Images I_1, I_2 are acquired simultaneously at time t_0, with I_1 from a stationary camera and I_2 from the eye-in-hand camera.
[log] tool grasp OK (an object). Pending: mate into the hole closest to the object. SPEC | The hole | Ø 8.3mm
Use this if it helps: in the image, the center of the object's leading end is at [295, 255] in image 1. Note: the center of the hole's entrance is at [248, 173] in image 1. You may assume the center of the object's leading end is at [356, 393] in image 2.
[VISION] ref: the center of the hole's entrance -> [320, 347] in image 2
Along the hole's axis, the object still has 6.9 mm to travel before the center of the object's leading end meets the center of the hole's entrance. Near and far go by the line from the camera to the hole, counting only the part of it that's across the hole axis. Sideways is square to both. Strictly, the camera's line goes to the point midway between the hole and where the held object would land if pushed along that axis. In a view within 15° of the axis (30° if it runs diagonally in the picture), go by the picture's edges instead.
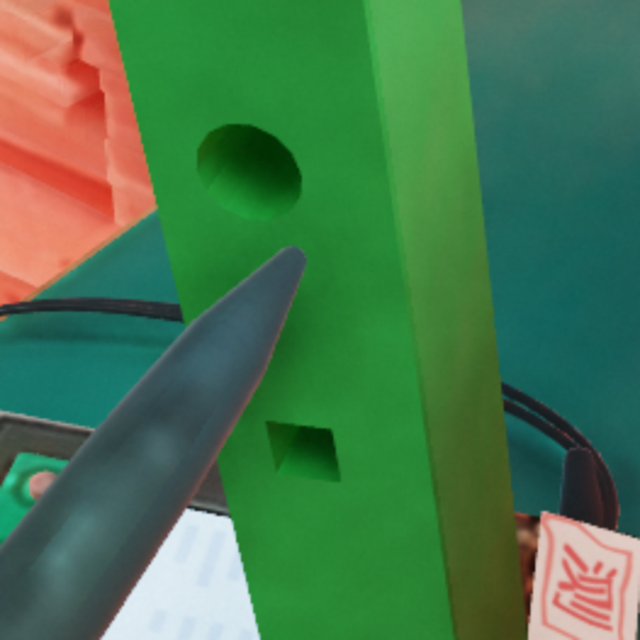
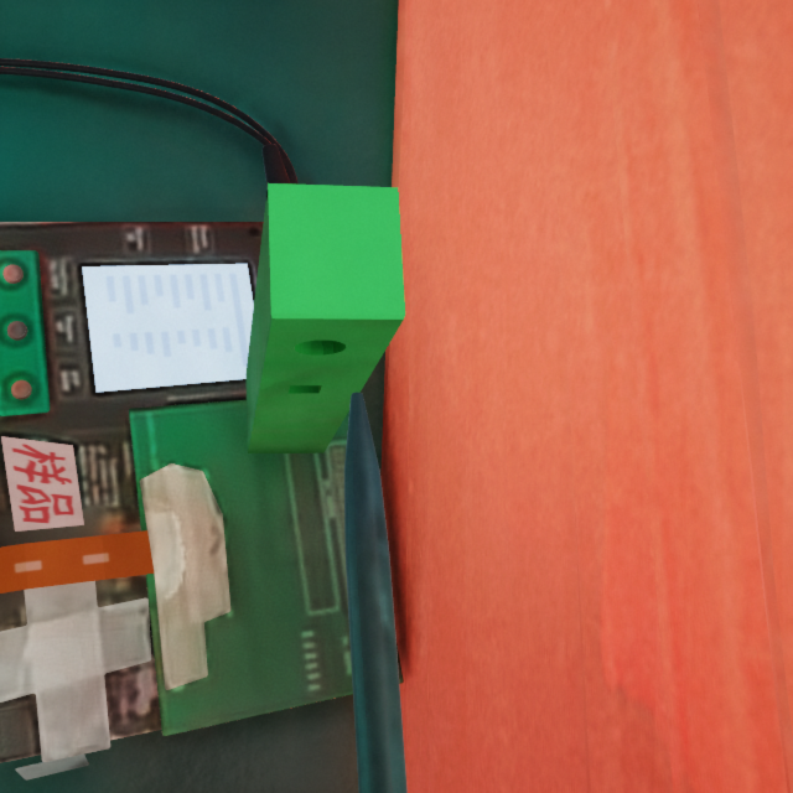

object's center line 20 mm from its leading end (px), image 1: [173, 422]
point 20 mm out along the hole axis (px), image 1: [132, 341]
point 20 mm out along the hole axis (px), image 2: [324, 474]
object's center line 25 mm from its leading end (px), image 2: [367, 550]
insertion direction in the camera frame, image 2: [-0.05, -0.97, 0.23]
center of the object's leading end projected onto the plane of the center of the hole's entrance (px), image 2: [354, 351]
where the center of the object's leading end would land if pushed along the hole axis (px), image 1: [327, 201]

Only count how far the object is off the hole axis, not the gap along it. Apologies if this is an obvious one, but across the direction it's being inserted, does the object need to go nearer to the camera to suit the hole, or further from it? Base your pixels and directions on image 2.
nearer

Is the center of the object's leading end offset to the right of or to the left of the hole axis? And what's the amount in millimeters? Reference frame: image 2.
5 mm right

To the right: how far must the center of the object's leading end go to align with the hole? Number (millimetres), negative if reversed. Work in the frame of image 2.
-5

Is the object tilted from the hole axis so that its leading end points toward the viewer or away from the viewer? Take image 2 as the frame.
away

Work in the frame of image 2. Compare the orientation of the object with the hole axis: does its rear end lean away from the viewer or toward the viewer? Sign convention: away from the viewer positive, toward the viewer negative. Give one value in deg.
-6

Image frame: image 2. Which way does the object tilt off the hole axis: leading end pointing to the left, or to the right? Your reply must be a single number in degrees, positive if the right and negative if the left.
-1
